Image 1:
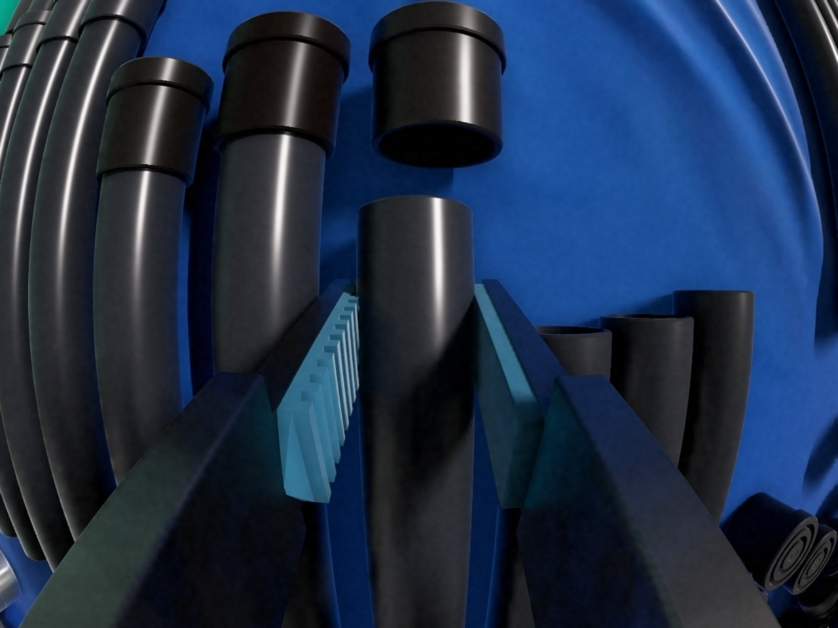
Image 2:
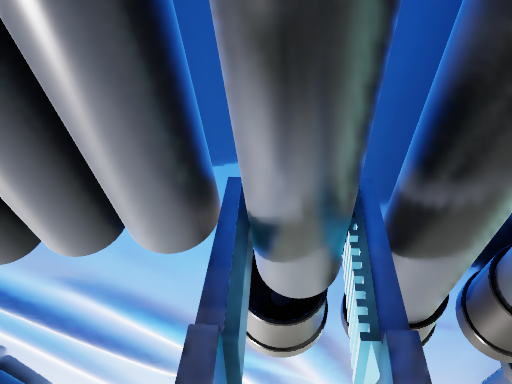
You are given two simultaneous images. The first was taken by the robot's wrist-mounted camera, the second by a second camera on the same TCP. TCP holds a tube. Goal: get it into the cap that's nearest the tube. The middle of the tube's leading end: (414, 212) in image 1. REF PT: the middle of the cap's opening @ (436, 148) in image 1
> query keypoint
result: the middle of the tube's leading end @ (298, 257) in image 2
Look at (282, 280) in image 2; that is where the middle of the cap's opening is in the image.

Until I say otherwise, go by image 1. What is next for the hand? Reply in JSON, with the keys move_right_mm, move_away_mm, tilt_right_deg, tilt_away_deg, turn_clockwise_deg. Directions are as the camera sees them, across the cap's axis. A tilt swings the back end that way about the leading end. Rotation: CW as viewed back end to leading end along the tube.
{"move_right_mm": 4.6, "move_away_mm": -1.7, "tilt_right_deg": -2, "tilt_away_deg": 4, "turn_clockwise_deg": 0}
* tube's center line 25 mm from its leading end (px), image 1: (415, 327)
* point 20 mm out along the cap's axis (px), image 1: (435, 236)
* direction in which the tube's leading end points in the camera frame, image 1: [-0.01, -1.00, 0.02]
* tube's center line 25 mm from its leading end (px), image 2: (299, 223)
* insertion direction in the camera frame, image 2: [0.03, 0.51, 0.86]
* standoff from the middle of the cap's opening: 14.4 mm
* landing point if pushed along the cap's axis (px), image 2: (296, 276)
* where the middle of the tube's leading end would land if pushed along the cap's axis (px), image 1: (416, 151)
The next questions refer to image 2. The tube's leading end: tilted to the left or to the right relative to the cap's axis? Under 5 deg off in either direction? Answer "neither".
neither
